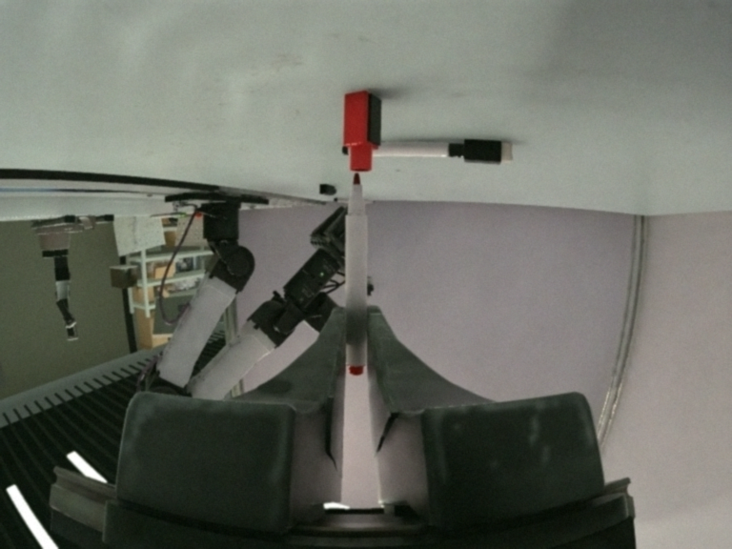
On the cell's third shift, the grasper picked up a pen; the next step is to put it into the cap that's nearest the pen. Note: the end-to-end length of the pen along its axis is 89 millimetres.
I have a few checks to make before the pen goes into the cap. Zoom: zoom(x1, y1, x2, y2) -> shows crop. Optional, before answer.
zoom(290, 150, 390, 250)
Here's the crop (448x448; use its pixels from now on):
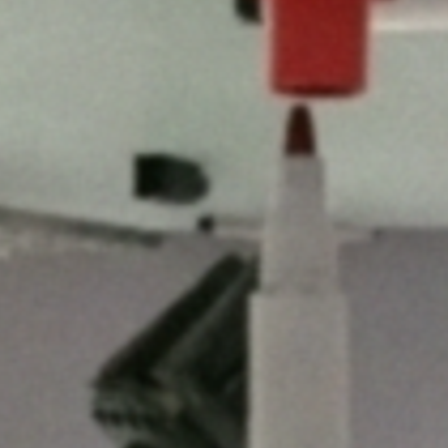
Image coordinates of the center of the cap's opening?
(317, 91)
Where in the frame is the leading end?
(300, 104)
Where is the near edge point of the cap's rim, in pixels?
(318, 84)
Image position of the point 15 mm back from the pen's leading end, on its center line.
(299, 260)
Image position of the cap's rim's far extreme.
(317, 97)
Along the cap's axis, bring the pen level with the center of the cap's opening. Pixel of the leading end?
(300, 95)
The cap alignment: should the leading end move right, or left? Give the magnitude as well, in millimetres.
2 mm right
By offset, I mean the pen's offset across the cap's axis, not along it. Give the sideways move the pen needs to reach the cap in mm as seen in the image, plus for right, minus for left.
+2 mm
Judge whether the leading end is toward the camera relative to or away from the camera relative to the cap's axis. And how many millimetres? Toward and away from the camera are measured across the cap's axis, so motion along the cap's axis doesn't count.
Hard to tell from this view: somewhere between 6 mm toward and 5 mm away. I'd look again from closer, or from another side.
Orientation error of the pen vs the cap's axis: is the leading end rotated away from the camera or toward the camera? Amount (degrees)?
0°
